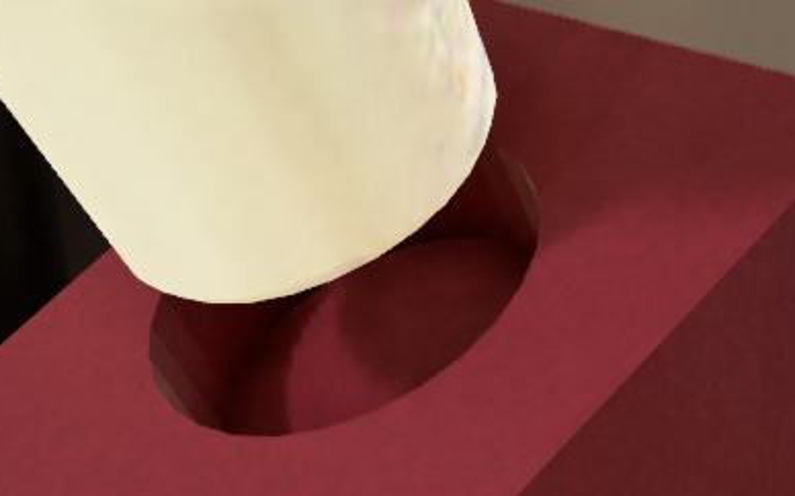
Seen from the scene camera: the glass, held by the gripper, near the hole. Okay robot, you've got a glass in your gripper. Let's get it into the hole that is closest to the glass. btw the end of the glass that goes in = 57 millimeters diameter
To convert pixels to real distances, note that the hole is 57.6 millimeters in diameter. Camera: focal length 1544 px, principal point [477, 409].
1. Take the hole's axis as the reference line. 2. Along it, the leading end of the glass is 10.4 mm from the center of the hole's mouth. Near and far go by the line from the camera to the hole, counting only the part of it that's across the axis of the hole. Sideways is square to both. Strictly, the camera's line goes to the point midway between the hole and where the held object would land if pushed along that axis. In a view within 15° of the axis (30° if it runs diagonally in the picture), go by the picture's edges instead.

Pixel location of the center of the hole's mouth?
[338, 271]
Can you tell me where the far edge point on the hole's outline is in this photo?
[282, 171]
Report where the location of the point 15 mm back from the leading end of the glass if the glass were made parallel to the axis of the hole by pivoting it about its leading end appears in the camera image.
[262, 84]
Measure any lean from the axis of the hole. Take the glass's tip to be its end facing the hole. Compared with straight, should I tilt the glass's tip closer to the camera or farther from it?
Farther from the camera.
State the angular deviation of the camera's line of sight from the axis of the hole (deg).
54
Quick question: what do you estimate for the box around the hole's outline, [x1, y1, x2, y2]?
[149, 130, 538, 435]
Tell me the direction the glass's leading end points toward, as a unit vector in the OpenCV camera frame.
[0.35, 0.67, 0.66]
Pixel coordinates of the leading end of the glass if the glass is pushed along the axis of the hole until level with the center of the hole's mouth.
[342, 226]
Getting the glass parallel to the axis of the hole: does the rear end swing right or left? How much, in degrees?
1° left
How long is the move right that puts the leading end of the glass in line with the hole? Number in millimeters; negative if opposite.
-4
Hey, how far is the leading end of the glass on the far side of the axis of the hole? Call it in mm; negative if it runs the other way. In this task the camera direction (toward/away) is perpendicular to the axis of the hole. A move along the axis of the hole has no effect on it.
9
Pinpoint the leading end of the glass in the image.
[311, 171]
